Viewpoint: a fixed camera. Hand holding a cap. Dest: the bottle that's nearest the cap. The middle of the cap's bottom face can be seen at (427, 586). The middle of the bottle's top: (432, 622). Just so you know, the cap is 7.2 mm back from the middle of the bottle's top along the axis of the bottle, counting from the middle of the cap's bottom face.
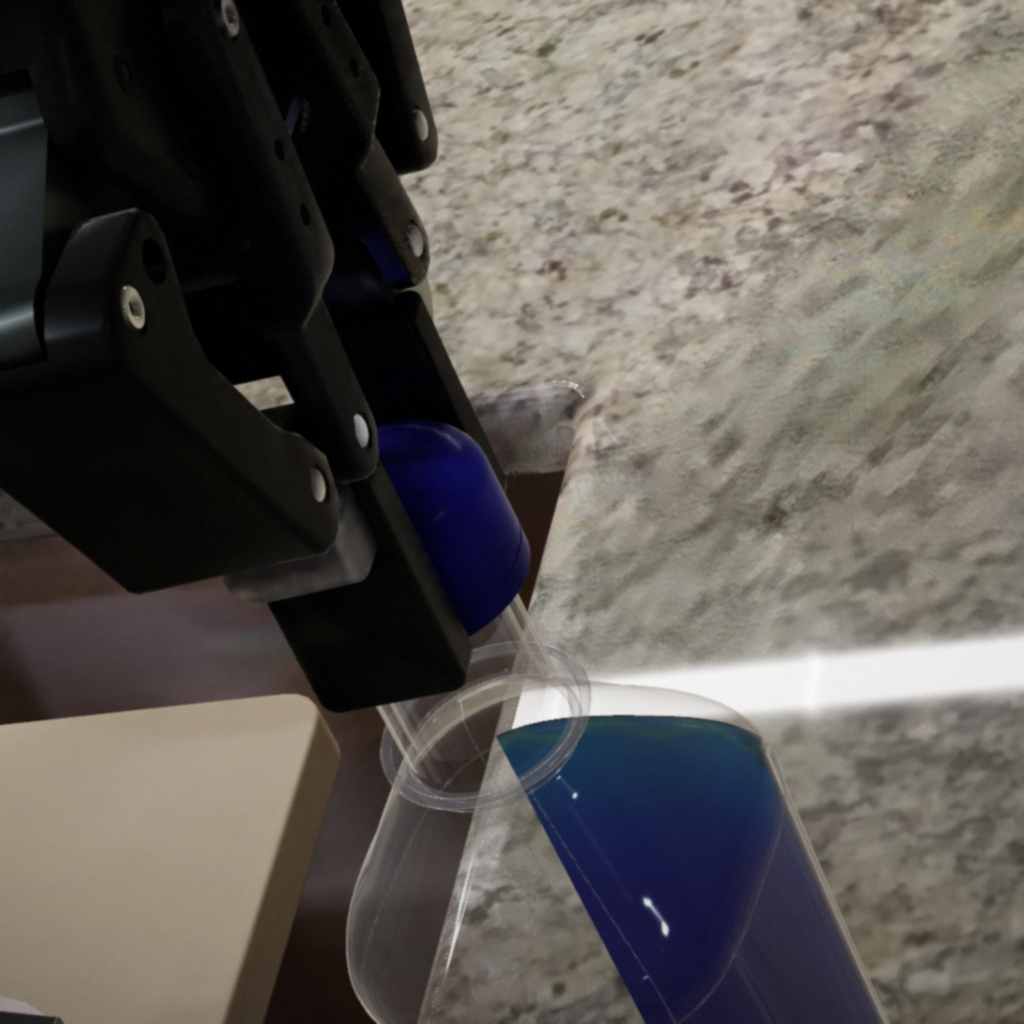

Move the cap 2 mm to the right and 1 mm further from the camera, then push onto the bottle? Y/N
No. That move goes the wrong way. Swing the cap's top 2.9 degrees nearer to the camera, pivoting on its leading end. Move the cap 2 mm to the left and 1 mm further from the camera. Then slide it straight on.
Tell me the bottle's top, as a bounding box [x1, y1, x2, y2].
[349, 559, 516, 687]
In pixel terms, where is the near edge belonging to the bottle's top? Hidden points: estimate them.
(459, 674)
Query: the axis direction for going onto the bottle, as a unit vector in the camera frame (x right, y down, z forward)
[0.34, 0.71, 0.61]
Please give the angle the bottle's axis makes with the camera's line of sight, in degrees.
51.2 degrees
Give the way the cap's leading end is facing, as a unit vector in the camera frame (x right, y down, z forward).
[0.34, 0.75, 0.57]
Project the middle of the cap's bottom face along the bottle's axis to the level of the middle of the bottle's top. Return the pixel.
(446, 622)
